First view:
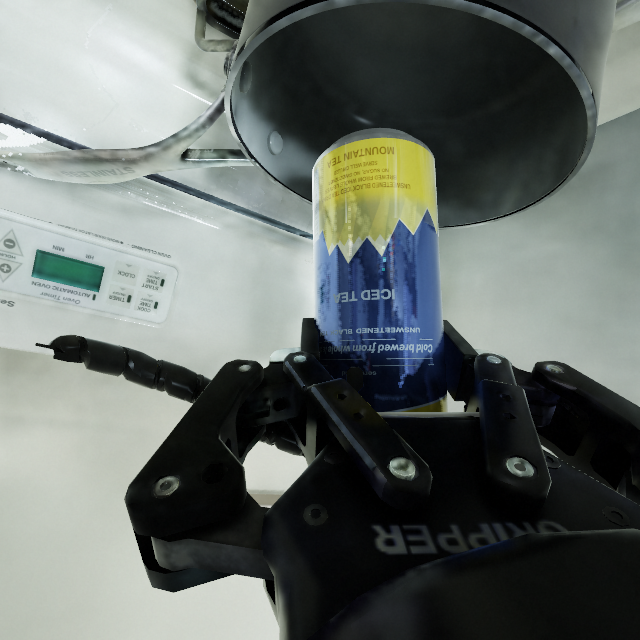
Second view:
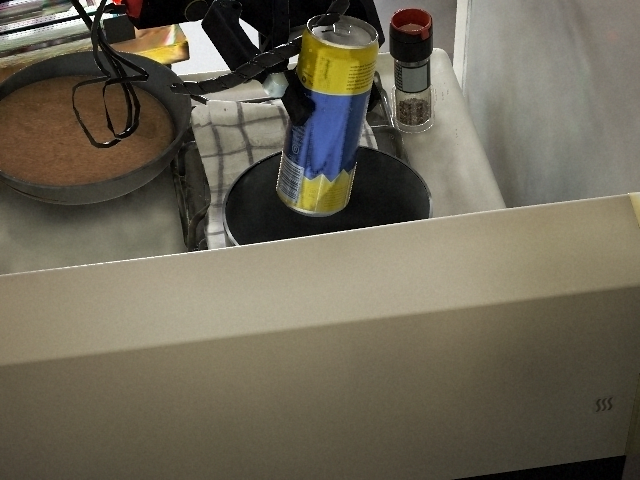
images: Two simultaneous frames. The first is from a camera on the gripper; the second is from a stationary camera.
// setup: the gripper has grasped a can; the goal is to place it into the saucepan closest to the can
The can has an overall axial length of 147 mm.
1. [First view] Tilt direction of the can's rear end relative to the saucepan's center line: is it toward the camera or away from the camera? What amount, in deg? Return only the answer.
Toward, 0.5°

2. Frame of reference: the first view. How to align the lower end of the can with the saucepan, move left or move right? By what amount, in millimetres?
Right, 9.3 mm

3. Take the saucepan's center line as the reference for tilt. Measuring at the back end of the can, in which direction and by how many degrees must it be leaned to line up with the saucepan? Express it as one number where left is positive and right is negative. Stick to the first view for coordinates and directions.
+13.4°

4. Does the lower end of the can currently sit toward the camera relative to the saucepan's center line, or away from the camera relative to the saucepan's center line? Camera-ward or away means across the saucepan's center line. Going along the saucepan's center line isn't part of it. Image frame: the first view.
Toward
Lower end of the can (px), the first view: x=371, y=159
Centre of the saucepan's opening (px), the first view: x=390, y=161
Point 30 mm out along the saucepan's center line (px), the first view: x=378, y=217
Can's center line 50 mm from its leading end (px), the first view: x=374, y=260
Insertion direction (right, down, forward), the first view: [0.22, -0.97, 0.09]
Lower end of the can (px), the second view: x=311, y=201
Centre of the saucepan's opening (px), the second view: x=327, y=206
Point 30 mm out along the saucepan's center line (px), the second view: x=326, y=176
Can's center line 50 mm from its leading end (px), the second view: x=321, y=145
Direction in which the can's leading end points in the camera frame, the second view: [-0.16, 0.82, 0.55]
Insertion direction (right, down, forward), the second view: [0.02, 0.74, 0.67]
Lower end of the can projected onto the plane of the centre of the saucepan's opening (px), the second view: x=311, y=206
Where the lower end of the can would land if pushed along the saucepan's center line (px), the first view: x=373, y=148

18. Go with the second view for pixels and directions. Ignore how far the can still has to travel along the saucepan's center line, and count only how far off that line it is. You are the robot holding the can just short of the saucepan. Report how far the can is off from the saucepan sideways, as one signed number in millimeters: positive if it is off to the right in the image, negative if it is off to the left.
-12.3 mm

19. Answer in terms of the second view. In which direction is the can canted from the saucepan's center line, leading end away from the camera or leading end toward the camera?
Toward

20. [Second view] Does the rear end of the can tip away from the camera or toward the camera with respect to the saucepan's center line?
Away
